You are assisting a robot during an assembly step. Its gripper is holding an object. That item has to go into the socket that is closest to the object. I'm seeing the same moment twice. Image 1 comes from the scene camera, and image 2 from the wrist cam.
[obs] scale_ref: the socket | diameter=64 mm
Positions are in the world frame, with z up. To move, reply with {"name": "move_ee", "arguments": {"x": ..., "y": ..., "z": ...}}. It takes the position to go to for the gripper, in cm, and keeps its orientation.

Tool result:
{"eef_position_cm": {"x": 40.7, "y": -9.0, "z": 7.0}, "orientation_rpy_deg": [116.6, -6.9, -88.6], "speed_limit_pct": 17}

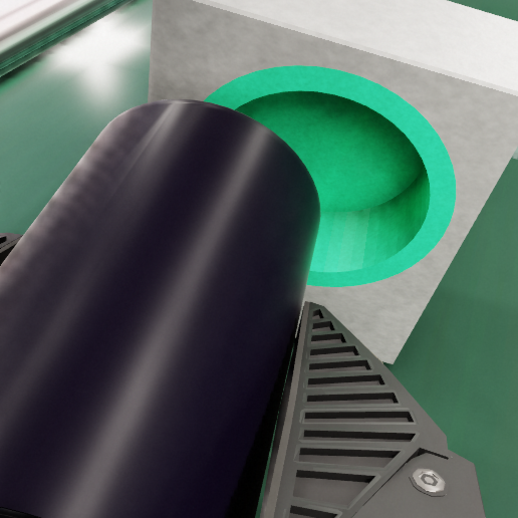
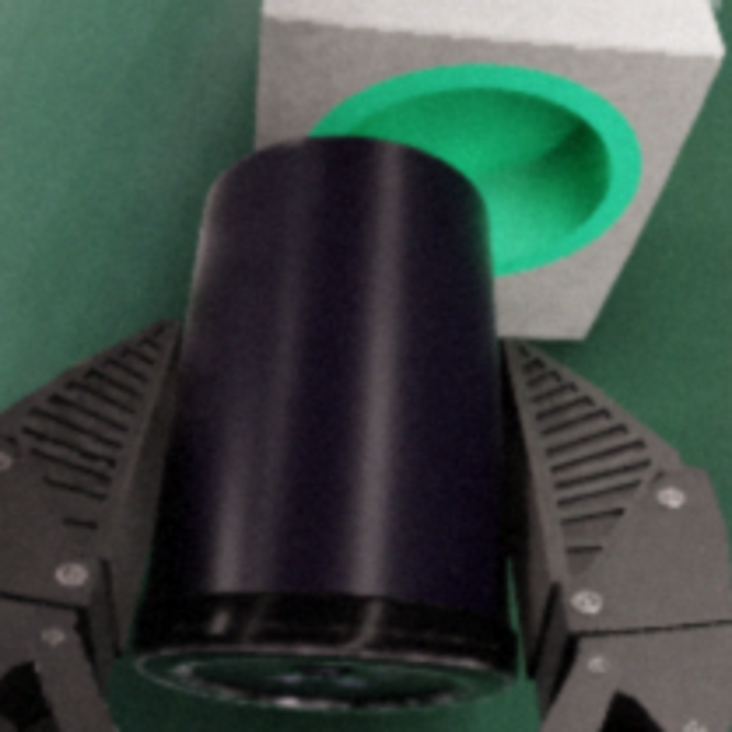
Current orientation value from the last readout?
[116.6, -6.9, -88.6]
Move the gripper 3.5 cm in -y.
{"name": "move_ee", "arguments": {"x": 40.7, "y": -12.5, "z": 7.0}}
